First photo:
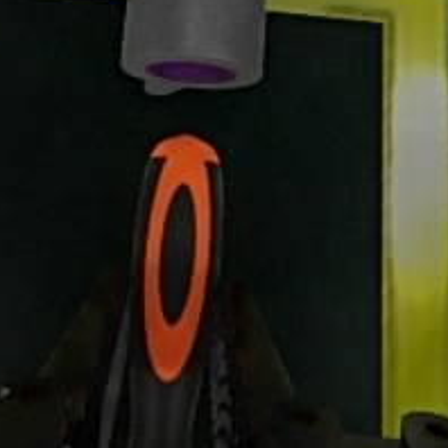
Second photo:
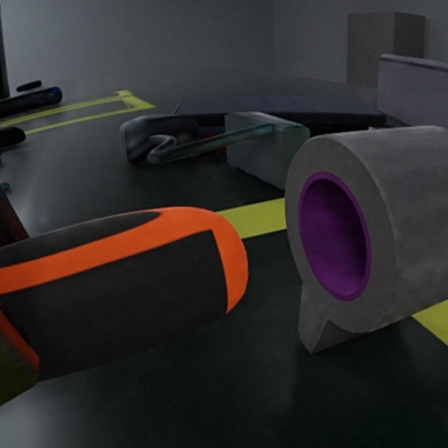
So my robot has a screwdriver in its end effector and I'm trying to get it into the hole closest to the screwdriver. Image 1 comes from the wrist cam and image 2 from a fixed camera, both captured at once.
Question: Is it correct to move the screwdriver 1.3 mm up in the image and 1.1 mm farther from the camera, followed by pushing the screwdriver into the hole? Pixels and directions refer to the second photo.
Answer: No. That move goes the wrong way. Move the screwdriver 1.3 mm down in the image and 1.1 mm farther from the camera. Then slide it straight in.

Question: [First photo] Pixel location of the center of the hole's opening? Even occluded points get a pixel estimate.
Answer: (191, 73)

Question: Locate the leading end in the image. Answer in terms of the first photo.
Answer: (187, 135)

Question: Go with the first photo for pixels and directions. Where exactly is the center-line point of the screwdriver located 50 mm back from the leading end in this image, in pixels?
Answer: (169, 334)

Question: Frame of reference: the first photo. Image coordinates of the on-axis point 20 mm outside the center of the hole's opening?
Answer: (184, 145)

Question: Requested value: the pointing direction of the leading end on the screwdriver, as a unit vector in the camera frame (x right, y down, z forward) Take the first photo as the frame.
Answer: [0.09, -0.96, 0.25]

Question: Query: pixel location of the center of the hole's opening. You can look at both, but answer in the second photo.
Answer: (330, 237)

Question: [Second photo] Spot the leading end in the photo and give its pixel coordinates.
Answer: (246, 252)

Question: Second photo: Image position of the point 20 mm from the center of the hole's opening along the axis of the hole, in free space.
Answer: (232, 263)

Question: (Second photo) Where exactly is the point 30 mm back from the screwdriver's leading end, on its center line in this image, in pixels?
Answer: (73, 299)

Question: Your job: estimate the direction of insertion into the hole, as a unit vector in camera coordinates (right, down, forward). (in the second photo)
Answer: [0.87, -0.26, 0.42]

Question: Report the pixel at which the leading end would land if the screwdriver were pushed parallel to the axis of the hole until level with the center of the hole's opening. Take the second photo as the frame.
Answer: (331, 230)

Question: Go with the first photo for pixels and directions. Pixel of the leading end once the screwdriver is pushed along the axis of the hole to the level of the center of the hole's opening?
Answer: (192, 71)

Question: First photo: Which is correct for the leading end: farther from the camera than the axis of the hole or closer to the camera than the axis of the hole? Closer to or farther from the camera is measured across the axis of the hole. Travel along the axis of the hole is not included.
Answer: Closer
